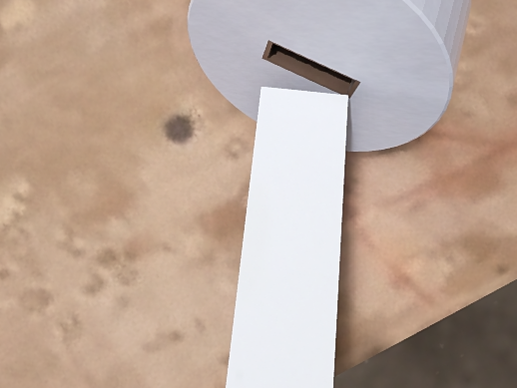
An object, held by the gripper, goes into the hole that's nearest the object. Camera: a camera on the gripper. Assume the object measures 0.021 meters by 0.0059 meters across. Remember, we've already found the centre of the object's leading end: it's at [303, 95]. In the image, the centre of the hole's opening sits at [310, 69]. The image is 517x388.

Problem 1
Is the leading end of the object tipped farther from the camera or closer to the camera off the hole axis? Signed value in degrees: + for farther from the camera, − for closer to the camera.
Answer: -12
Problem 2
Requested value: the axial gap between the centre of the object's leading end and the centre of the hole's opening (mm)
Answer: 4.7
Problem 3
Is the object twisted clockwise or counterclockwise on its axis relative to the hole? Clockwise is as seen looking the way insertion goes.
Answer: Counterclockwise
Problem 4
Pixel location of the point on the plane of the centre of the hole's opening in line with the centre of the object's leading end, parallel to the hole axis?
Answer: [309, 82]
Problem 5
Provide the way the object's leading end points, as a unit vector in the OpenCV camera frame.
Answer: [0.11, -0.92, 0.37]
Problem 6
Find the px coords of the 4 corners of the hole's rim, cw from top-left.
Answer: [272, 43], [355, 80], [346, 95], [266, 59]
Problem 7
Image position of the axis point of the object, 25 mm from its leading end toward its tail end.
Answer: [295, 195]
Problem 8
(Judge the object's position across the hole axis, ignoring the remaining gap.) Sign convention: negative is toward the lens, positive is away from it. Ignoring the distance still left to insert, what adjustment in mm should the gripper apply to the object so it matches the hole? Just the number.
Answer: -4.5
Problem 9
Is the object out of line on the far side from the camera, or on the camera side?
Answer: On the far side from the camera, 4.5 mm.
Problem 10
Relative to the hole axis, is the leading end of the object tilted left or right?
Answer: Left
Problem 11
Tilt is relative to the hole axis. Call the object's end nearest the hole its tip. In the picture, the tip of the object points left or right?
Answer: left
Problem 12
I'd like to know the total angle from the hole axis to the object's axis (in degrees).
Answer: 20
